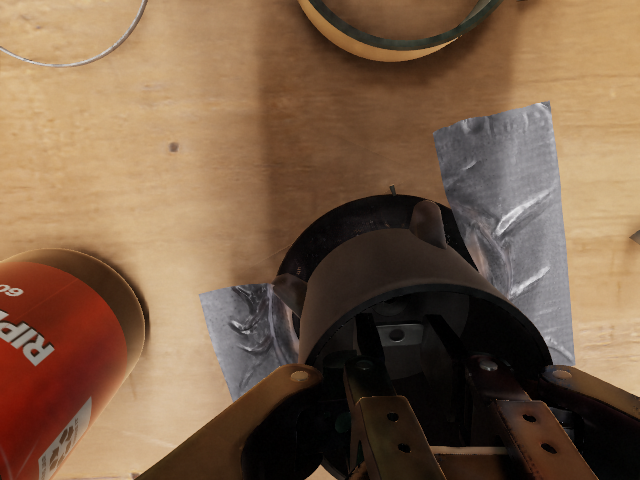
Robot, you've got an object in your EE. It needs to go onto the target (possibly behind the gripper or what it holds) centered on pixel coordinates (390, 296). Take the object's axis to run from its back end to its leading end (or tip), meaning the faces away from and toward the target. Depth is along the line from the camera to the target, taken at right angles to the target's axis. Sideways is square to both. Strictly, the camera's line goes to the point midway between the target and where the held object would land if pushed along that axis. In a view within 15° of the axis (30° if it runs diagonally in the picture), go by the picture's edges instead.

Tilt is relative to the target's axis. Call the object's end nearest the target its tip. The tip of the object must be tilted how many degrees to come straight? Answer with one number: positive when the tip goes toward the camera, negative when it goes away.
-5°
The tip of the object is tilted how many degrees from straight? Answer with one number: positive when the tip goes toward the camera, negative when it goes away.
+5°
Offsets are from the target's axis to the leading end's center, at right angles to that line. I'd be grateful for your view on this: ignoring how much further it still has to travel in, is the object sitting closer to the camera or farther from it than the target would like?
farther
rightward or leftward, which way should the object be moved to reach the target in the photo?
rightward
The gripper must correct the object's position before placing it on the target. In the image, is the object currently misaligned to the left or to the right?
To the left
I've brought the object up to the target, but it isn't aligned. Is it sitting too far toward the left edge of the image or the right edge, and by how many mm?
The left edge, 3.6 mm
